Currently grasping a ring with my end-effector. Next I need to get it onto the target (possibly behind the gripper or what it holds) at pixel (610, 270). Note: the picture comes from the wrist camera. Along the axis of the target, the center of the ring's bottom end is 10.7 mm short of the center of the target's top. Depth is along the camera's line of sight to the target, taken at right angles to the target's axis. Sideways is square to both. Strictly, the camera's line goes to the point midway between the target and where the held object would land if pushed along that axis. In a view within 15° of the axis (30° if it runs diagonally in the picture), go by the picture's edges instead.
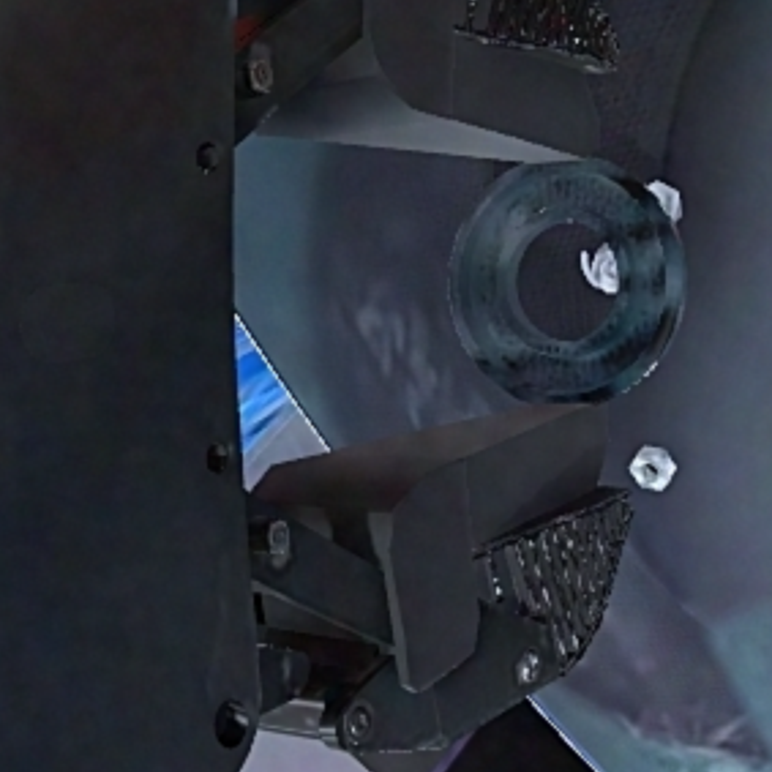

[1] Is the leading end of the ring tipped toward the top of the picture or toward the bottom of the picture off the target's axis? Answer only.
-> down
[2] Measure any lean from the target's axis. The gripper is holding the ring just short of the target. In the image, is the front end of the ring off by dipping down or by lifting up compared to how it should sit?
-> down
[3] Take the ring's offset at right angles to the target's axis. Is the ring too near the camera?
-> No
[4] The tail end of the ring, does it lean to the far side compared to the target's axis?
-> no
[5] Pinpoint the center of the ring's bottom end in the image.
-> [570, 281]
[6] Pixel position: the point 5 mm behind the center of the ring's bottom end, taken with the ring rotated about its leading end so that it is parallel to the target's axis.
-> [557, 290]
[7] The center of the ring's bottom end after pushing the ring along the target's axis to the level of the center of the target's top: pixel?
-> [596, 263]
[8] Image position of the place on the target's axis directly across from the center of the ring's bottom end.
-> [585, 289]
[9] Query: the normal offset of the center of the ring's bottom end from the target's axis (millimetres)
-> 3 mm
